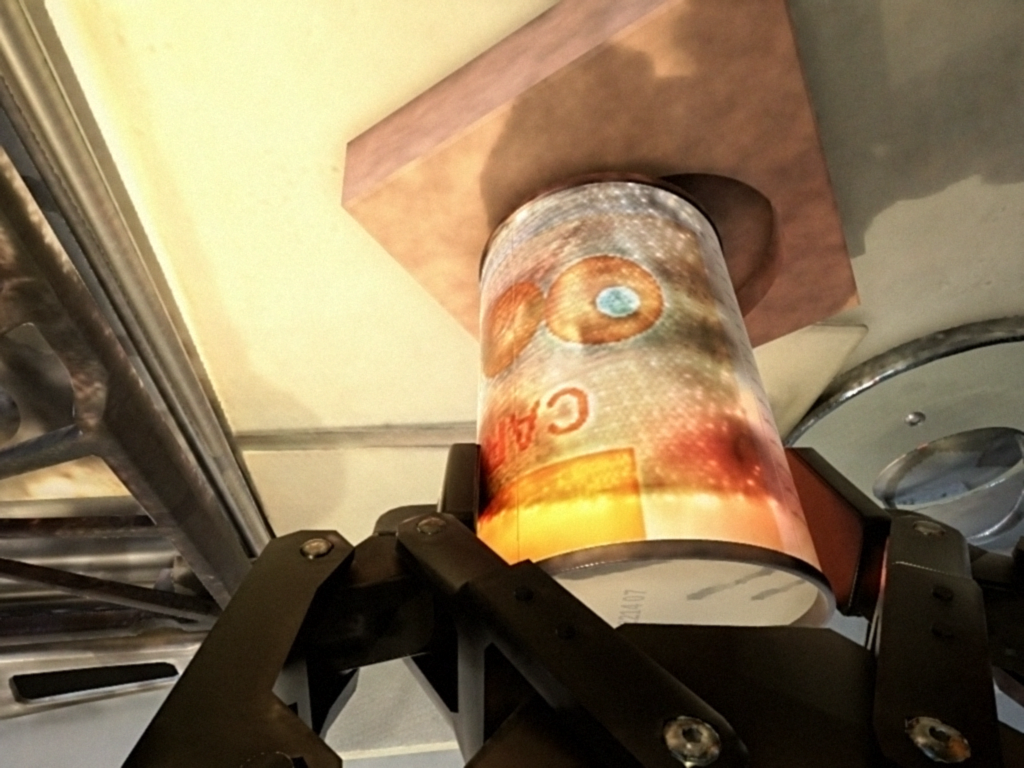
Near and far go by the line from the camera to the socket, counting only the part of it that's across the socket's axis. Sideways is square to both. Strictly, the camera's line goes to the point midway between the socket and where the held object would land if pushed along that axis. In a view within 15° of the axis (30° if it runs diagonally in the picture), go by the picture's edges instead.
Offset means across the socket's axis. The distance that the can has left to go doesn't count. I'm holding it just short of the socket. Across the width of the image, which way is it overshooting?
To the left.

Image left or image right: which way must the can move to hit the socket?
Image right

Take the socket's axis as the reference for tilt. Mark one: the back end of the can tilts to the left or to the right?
left

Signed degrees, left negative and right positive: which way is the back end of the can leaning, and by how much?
-5°

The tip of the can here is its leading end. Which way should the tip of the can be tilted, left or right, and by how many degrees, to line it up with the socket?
Left, 5 degrees

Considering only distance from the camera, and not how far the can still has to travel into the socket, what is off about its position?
It is too close to the camera

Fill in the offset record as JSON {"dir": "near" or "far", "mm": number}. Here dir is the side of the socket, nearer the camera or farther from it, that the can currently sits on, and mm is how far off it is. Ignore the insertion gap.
{"dir": "near", "mm": 15.1}

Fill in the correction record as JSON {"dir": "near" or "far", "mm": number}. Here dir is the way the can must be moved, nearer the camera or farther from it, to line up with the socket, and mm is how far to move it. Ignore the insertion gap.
{"dir": "far", "mm": 15.1}
